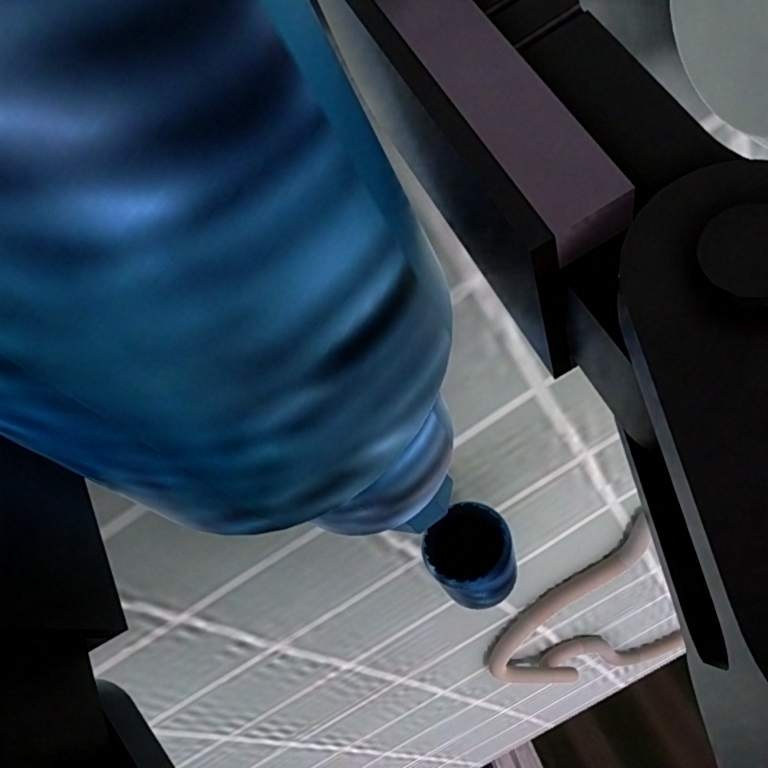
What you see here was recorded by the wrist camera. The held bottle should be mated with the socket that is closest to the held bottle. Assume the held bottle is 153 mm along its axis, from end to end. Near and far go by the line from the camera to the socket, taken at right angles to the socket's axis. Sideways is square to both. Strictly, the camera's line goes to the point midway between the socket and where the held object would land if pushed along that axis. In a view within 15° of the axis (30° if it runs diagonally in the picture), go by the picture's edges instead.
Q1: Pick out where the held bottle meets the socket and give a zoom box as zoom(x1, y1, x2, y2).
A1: zoom(240, 280, 650, 690)
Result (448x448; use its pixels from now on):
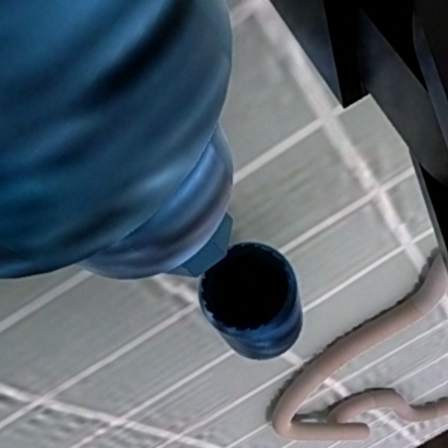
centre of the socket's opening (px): (245, 286)
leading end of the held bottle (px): (188, 232)
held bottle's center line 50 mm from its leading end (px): (40, 82)
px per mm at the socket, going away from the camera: 5.0

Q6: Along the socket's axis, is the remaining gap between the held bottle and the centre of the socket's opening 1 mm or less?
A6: no
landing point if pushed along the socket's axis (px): (226, 301)

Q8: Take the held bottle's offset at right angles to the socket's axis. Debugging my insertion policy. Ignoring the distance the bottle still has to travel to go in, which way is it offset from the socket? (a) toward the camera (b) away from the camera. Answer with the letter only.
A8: a

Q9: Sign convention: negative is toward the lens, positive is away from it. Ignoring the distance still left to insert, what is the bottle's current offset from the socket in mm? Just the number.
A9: -1.1

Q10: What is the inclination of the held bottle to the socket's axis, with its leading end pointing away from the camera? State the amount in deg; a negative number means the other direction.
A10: 4.4

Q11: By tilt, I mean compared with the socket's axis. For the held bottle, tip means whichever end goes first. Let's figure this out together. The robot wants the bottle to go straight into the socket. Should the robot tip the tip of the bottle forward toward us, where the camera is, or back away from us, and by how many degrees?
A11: Forward toward us, 4.4 degrees.

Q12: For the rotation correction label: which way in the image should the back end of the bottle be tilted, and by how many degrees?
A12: Right, 6.5°

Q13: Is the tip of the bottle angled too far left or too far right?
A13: Too far right

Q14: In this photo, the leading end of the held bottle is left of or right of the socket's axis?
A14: left

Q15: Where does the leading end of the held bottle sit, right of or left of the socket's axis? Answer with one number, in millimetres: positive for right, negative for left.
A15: -4.5
